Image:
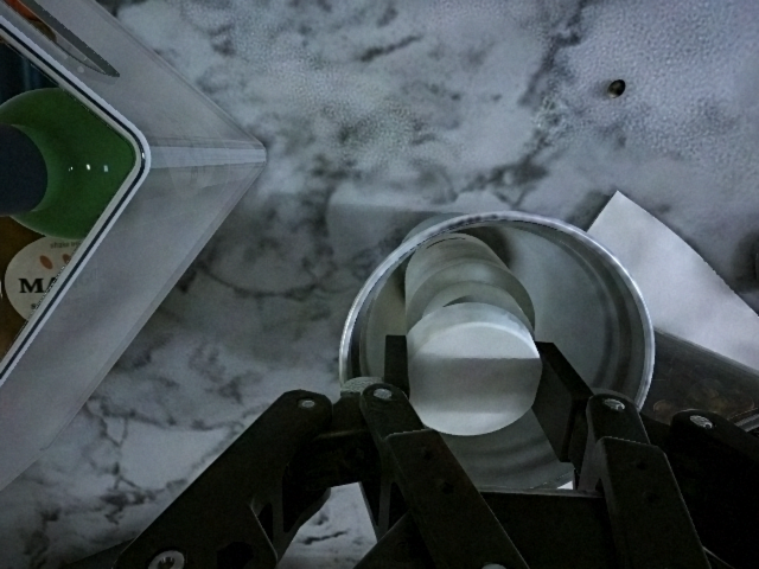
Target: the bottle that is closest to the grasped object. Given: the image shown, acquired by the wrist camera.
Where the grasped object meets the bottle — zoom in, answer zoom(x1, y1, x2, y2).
zoom(350, 290, 590, 530)
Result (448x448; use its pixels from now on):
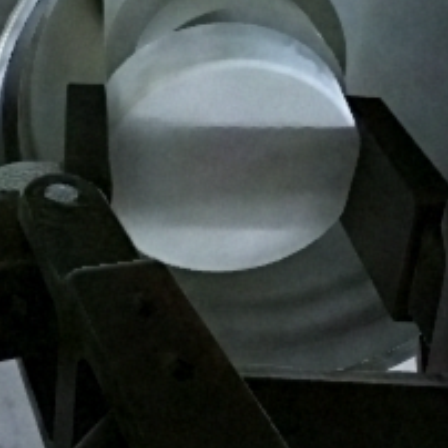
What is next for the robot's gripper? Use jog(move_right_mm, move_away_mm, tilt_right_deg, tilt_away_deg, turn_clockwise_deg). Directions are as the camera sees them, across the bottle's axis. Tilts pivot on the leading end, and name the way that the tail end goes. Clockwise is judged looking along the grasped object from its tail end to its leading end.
jog(5.4, -0.3, 2, -12, 0)
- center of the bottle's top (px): [239, 107]
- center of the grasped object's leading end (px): [216, 130]
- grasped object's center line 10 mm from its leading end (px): [225, 164]
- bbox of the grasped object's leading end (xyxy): [90, 21, 344, 226]
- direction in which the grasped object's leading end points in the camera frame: [0.01, -0.46, 0.89]
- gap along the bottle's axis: 0.0060 m
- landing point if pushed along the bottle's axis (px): [212, 117]
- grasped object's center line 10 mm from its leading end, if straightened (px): [223, 154]
